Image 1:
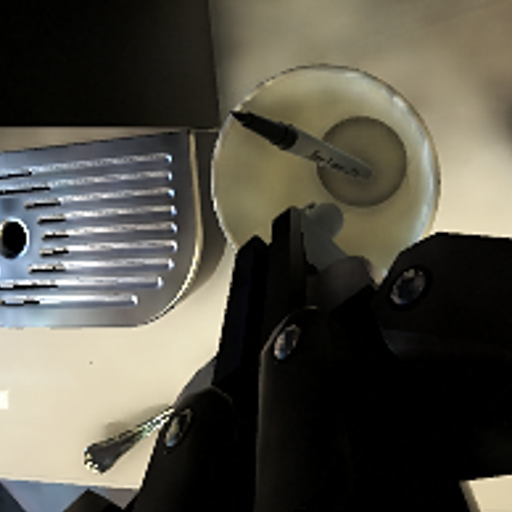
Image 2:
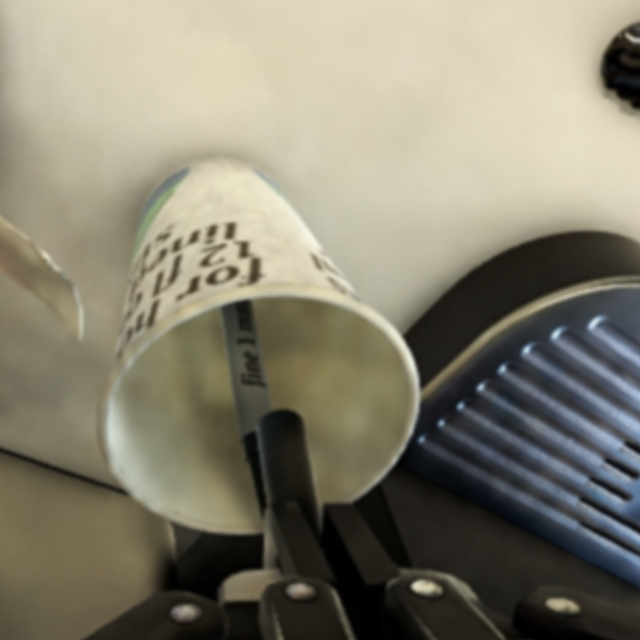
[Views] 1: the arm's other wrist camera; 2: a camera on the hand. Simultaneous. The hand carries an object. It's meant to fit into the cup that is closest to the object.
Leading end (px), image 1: (326,220)
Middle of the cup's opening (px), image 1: (318,180)
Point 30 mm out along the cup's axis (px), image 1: (294,192)
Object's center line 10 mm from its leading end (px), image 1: (320,225)
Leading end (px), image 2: (280,427)
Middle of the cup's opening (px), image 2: (258,428)
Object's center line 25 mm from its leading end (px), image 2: (293,500)
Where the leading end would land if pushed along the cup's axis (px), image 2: (270,390)
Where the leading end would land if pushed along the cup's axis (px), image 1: (335,211)
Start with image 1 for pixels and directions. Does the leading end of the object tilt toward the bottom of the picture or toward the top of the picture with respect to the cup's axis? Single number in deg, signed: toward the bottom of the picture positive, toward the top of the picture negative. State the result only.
3
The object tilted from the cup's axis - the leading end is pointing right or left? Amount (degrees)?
Left, 1°
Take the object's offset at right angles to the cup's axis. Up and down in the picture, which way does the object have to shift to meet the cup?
Up
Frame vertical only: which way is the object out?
Toward the bottom
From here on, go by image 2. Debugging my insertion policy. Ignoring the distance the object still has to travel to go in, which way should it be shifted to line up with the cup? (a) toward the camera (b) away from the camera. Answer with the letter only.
b
